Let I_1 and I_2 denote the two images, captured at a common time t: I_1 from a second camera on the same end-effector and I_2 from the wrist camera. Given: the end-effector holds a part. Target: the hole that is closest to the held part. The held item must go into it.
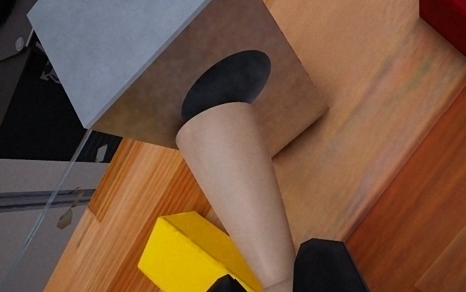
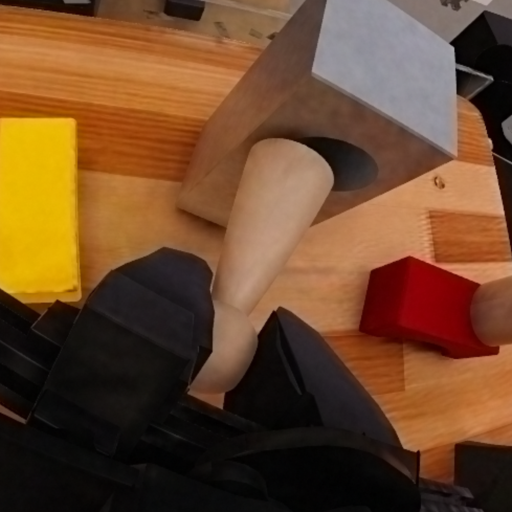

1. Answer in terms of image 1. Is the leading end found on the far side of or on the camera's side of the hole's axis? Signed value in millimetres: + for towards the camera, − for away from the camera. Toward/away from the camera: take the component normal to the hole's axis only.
-5.0
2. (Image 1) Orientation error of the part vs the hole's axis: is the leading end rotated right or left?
right
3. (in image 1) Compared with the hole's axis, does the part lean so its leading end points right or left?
right
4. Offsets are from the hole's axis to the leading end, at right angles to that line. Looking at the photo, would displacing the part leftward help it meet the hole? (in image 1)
No
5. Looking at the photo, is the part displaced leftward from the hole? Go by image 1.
Yes
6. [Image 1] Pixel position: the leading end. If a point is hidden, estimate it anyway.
[217, 128]
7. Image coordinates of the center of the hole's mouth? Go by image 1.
[228, 93]
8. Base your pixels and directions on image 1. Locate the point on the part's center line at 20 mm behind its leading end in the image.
[245, 194]
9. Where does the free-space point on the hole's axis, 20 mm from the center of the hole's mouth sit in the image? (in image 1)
[272, 150]
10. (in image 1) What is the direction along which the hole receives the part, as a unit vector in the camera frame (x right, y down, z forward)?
[-0.54, -0.75, 0.37]
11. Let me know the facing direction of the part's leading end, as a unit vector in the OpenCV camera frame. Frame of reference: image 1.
[-0.37, -0.85, 0.38]
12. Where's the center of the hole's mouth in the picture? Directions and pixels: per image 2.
[327, 166]
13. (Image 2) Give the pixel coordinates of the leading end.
[290, 169]
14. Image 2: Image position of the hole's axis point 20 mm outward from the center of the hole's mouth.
[313, 234]
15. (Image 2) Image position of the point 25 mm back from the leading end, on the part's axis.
[255, 248]
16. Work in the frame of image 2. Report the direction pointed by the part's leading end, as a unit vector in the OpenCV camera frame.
[0.38, -0.73, 0.57]
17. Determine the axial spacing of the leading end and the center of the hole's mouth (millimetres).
4.0
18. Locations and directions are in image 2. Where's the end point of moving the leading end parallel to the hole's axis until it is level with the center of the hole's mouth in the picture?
[293, 157]
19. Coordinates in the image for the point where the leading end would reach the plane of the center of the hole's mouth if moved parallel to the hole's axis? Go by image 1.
[209, 118]
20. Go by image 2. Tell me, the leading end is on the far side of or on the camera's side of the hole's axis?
camera's side
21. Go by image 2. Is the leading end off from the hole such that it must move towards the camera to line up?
no
